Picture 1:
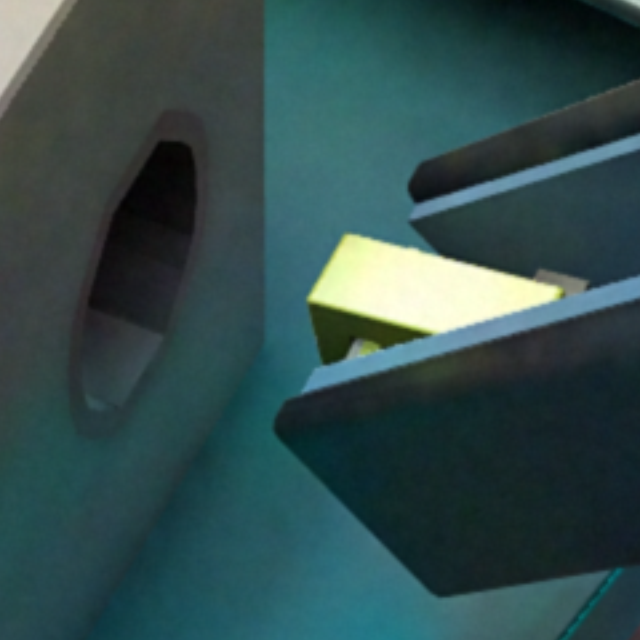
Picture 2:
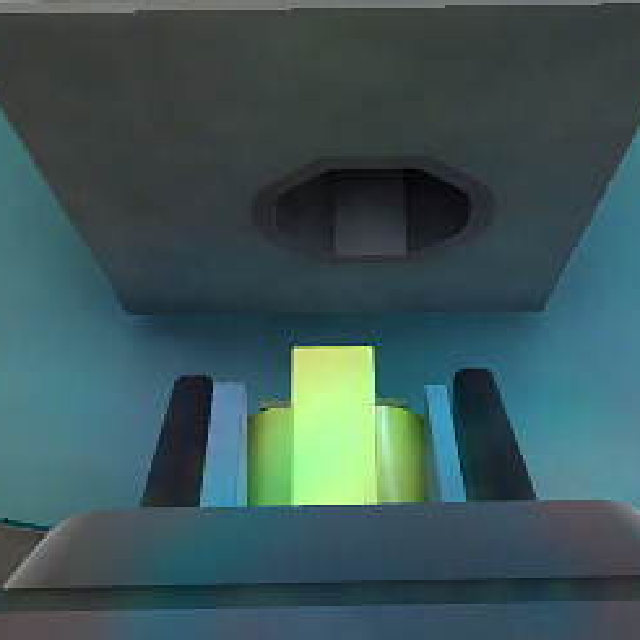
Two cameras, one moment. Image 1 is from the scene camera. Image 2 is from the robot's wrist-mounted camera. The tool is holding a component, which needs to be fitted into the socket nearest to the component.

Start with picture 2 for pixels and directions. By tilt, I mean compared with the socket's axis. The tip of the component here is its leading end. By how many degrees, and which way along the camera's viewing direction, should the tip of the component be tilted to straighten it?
10° toward the camera

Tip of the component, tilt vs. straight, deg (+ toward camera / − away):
-10°

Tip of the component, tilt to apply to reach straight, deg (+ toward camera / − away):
10°

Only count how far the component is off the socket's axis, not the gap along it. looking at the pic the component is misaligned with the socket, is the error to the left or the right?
to the left

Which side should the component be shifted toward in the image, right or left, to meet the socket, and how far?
Right, 4.3 mm

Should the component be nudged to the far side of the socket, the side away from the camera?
Yes

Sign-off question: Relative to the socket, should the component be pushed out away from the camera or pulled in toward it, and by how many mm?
Out away from the camera, 6.3 mm
